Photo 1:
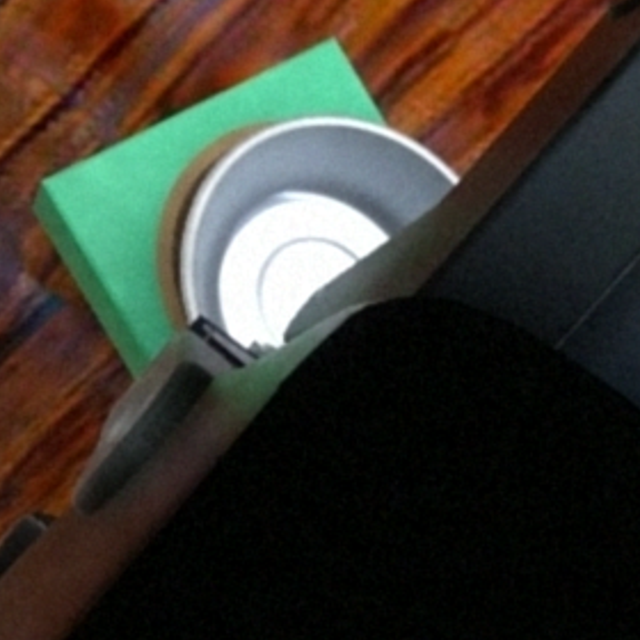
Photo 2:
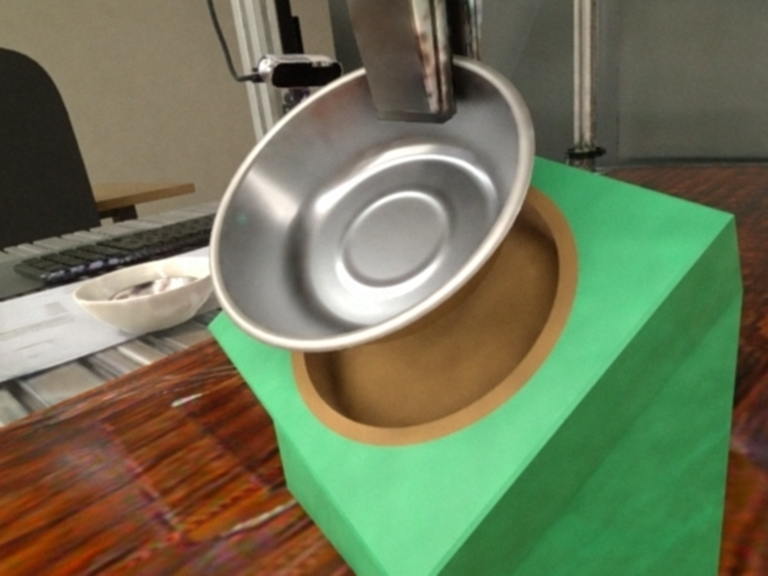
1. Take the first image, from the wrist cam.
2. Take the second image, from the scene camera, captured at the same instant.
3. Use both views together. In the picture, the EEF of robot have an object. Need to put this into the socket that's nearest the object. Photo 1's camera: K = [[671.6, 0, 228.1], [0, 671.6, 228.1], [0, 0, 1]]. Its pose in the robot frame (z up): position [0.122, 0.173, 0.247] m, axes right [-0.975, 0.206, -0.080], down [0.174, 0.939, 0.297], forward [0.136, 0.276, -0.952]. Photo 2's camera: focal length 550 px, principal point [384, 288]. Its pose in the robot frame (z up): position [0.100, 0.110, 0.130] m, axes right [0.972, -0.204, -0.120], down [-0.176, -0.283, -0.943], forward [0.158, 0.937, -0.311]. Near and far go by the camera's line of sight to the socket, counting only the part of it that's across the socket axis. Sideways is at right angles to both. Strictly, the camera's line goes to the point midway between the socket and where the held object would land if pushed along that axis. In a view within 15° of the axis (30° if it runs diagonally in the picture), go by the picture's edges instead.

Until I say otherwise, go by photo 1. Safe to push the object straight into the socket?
Not yet. Tilt the object's back end 7 degrees down in the image, pivoting on its leading end. Shift the object 0.010 m up in the image and 0.004 m farther from the camera. Then guide it straight in.
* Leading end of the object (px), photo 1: [318, 300]
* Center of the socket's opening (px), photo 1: [300, 261]
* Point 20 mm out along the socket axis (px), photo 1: [340, 247]
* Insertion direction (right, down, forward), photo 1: [-0.35, 0.21, 0.91]
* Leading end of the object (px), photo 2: [394, 238]
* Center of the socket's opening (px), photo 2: [417, 292]
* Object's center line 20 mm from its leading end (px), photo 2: [355, 188]
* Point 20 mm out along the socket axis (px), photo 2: [374, 242]
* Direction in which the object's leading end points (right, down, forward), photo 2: [0.43, 0.48, 0.77]
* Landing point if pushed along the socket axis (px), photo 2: [412, 260]
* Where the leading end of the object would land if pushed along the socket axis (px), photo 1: [301, 304]

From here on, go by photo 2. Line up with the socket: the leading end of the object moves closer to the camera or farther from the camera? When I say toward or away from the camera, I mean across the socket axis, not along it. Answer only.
Closer
